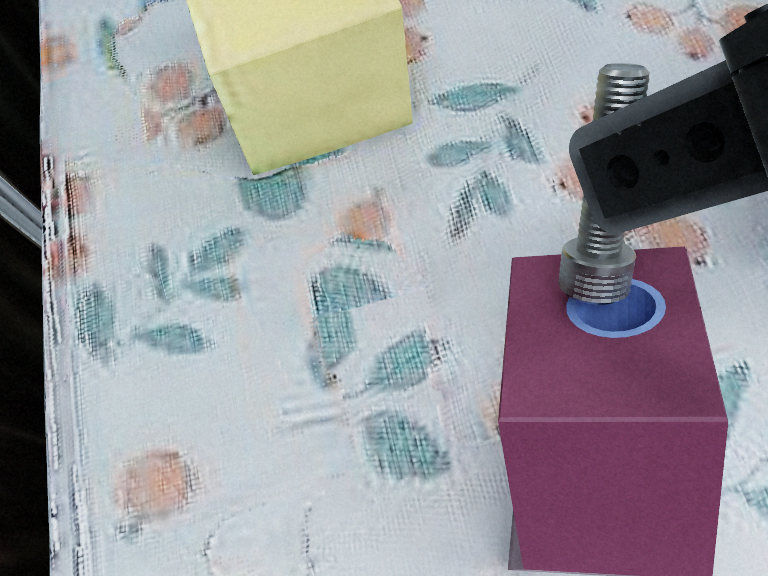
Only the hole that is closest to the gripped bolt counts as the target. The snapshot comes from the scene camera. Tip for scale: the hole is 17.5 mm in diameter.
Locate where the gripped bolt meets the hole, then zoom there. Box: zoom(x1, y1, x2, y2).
zoom(370, 10, 750, 390)
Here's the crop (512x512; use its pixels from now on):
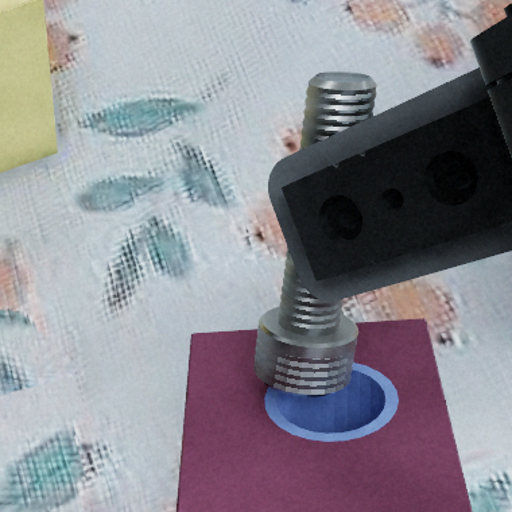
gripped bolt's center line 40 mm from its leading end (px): (334, 141)

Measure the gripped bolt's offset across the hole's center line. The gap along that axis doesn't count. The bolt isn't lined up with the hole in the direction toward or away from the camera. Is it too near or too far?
Too far

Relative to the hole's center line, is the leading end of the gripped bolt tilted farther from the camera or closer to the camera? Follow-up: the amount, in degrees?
closer, 10°

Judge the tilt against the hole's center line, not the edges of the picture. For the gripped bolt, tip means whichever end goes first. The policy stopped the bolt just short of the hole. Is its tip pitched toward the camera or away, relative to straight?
Its tip is pitched toward the camera.
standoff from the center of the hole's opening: 3 mm
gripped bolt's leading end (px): (300, 376)
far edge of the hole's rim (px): (328, 367)
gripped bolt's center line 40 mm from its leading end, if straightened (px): (289, 160)
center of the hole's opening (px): (330, 398)
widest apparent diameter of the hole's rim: 110 px
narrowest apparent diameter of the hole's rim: 66 px
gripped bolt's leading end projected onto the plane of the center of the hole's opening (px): (301, 392)

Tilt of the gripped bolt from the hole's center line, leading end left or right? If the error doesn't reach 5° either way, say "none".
left
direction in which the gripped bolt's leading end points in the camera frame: [0.02, 0.88, 0.48]
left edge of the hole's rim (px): (276, 400)
